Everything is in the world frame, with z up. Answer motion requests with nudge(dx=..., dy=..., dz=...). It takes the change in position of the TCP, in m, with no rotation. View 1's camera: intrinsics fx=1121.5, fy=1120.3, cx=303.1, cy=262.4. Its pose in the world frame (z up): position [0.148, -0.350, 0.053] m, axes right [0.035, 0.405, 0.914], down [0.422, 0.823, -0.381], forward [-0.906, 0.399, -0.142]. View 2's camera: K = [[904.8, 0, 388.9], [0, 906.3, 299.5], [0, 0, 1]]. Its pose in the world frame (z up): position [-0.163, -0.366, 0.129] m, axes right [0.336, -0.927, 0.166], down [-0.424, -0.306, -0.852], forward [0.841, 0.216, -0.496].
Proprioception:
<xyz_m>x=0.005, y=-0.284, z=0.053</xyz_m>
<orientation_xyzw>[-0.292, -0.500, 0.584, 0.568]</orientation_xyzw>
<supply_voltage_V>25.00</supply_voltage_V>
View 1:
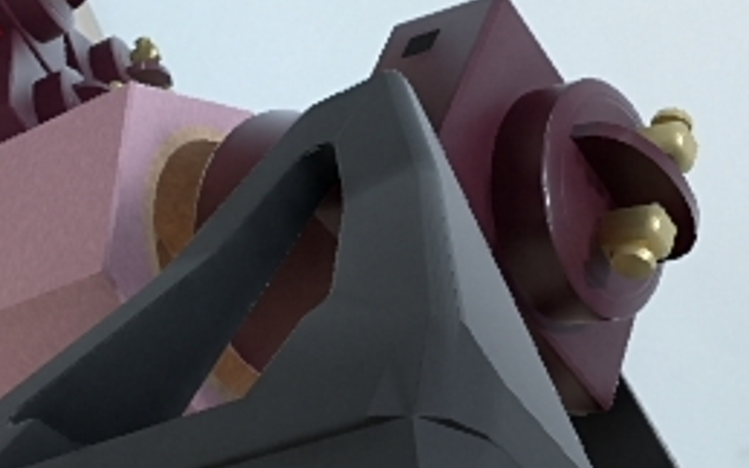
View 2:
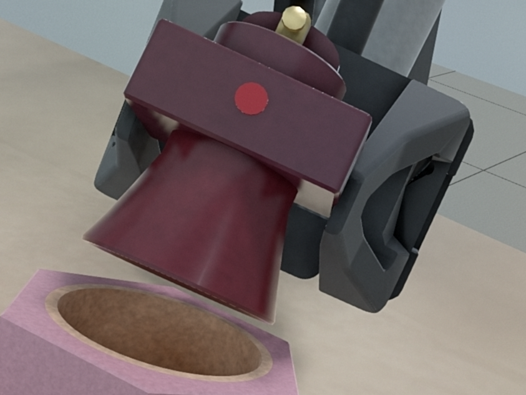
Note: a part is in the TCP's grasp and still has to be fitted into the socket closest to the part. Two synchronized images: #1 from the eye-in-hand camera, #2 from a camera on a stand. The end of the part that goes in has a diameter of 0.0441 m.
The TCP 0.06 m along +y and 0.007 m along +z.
nudge(dx=0.000, dy=0.060, dz=0.007)
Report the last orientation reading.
[-0.292, -0.500, 0.584, 0.568]
